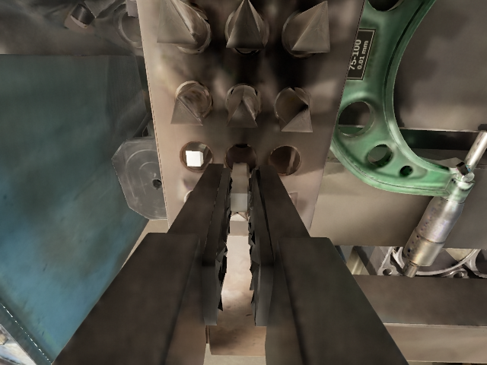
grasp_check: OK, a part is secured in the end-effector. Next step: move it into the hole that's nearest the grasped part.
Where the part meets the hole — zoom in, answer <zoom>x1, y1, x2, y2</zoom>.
<zoom>180, 110, 300, 230</zoom>
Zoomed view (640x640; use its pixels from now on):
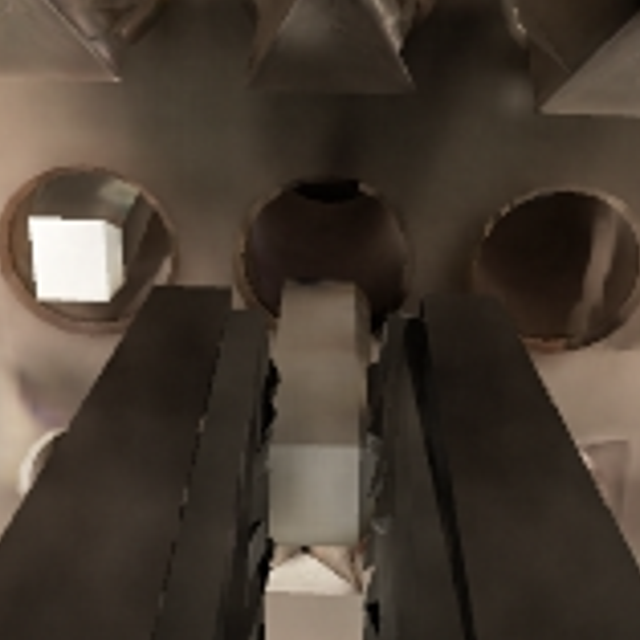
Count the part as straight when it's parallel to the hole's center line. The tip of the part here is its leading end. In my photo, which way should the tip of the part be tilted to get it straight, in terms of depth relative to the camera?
Toward the camera
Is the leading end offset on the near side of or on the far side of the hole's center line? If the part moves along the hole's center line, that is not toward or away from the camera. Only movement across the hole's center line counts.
Far side
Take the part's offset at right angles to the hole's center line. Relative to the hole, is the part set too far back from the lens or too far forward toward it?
Too far back from the lens, 3.9 mm.
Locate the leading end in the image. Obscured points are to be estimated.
(326, 318)
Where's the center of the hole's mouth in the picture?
(324, 263)
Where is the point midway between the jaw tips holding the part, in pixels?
(321, 423)
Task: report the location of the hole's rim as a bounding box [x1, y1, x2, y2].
[241, 183, 406, 338]
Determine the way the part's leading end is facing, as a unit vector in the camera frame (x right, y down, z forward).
[0.00, -0.40, 0.91]
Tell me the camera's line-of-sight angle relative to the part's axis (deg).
21
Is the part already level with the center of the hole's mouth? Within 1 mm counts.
Yes
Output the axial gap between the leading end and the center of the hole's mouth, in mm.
0.9
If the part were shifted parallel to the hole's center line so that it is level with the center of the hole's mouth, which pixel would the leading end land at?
(326, 313)
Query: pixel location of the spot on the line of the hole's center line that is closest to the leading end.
(323, 268)
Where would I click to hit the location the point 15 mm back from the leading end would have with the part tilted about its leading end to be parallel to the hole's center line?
(321, 423)
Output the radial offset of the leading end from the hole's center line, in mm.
3.9
